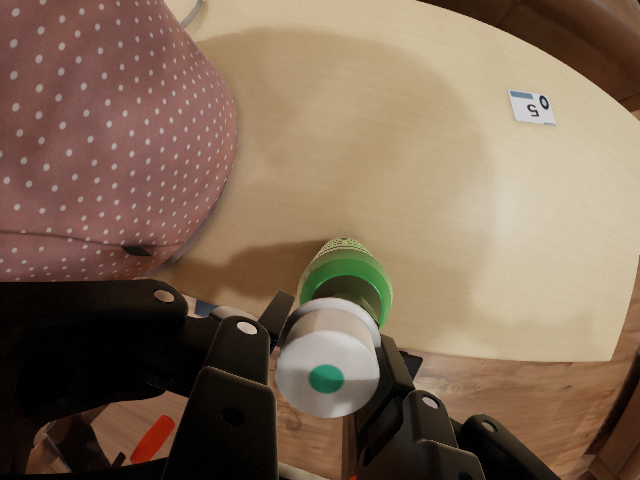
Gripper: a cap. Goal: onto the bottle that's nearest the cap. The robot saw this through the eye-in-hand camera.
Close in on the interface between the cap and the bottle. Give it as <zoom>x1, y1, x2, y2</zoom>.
<zoom>270, 260, 430, 420</zoom>
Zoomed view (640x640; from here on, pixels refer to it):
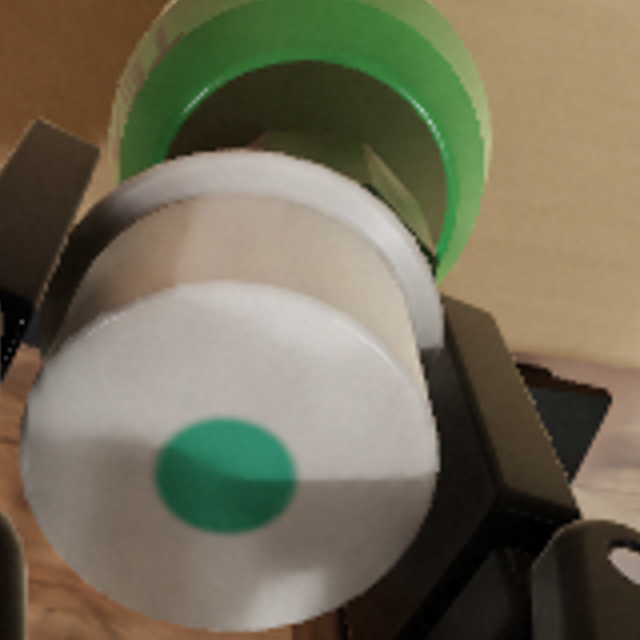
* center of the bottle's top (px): [307, 299]
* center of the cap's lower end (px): [239, 339]
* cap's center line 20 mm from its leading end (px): [226, 452]
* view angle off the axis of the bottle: 22.9°
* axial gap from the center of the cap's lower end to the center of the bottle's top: 19.5 mm
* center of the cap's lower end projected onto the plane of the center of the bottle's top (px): [248, 262]

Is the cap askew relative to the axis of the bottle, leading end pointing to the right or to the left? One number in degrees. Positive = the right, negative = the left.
0.1

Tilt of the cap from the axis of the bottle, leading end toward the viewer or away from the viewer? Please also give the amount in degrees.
toward, 0.3°

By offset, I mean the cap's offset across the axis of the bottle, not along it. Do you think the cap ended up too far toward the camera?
Yes
